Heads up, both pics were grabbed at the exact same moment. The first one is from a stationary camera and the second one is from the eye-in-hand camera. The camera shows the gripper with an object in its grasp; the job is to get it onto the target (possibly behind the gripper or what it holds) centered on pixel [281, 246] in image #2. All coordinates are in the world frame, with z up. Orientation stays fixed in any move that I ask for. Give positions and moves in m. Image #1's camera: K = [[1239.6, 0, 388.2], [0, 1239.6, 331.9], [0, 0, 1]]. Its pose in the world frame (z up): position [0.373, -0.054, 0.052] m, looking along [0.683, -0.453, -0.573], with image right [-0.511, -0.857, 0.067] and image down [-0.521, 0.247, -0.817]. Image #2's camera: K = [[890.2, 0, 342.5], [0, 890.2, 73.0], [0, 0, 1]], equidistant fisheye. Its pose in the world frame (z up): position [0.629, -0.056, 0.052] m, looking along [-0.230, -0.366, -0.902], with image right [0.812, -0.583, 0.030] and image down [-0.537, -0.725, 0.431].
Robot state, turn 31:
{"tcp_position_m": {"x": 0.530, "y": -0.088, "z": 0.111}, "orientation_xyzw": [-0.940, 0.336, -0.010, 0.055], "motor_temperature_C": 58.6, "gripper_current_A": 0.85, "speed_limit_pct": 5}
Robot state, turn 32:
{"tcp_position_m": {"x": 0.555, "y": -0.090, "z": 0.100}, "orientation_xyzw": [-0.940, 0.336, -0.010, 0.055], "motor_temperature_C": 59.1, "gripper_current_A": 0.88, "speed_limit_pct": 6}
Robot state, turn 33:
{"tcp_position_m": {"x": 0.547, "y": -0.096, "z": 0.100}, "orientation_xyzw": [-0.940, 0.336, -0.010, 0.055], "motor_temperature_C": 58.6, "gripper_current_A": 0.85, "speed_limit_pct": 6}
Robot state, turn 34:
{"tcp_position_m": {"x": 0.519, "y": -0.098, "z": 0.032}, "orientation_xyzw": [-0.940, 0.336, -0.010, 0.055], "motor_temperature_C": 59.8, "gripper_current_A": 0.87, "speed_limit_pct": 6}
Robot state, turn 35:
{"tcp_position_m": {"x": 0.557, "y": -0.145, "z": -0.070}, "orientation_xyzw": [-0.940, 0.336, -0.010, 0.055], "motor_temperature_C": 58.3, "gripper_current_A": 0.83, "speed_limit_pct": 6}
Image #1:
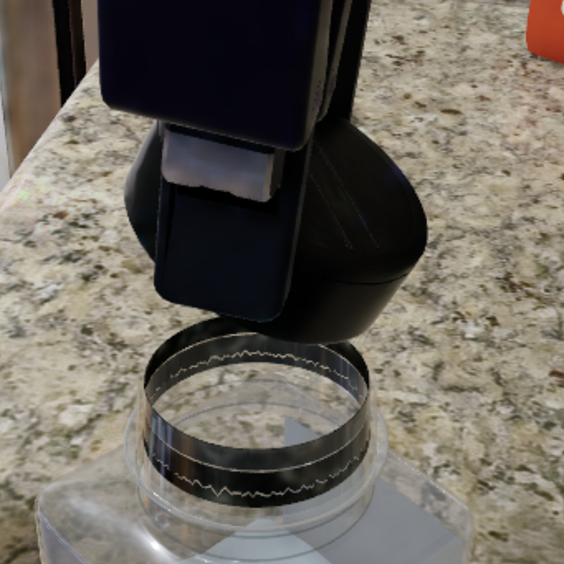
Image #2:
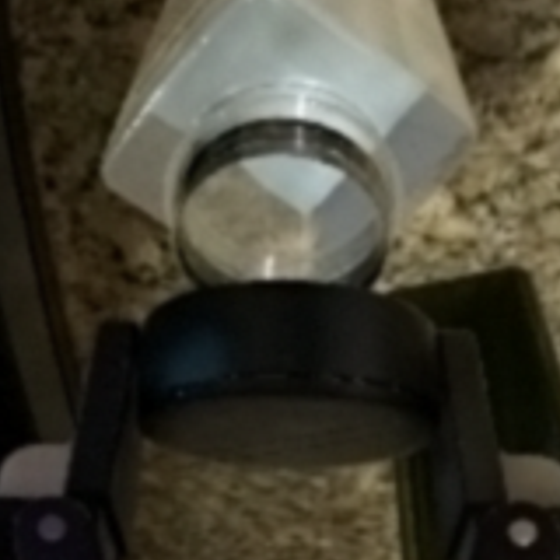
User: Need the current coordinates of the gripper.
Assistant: {"x": 0.557, "y": -0.145, "z": -0.070}

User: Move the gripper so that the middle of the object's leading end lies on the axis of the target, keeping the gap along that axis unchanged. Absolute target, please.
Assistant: {"x": 0.555, "y": -0.144, "z": -0.070}
